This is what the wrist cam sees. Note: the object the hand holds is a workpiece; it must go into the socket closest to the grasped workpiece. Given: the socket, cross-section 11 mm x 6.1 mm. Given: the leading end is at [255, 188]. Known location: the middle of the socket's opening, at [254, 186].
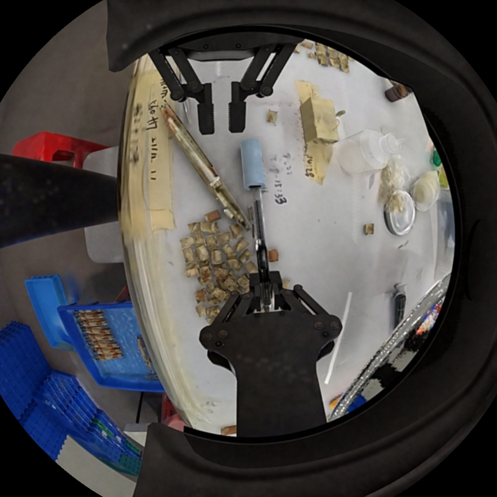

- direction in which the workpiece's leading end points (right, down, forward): [-0.09, -0.99, 0.08]
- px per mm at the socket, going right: 1.1
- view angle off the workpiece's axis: 68°
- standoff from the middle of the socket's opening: 1.0 mm
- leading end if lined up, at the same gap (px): [255, 187]
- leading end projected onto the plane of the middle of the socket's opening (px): [255, 187]
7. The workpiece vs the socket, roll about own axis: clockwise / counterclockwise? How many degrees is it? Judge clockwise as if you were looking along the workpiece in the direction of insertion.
Hard to tell from this view: probably between 9° clockwise and 36° counterclockwise. A closer look or another angle would help.
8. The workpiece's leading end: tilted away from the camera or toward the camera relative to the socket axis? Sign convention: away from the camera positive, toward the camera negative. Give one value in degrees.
-1
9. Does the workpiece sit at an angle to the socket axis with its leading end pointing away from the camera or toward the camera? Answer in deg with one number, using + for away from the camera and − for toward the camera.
-1
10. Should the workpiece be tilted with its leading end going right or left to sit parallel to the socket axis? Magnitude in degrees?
0°
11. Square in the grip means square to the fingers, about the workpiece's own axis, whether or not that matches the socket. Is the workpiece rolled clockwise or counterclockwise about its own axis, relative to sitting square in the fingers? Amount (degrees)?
Unclear from this view: probably between 6° clockwise and 39° counterclockwise. I'd look again from closer, or from another side.
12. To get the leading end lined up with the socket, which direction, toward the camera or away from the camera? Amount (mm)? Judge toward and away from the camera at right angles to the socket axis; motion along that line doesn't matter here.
Hard to tell from this view: somewhere between 11.0 mm toward and 0.0 mm. A closer look or another angle would help.
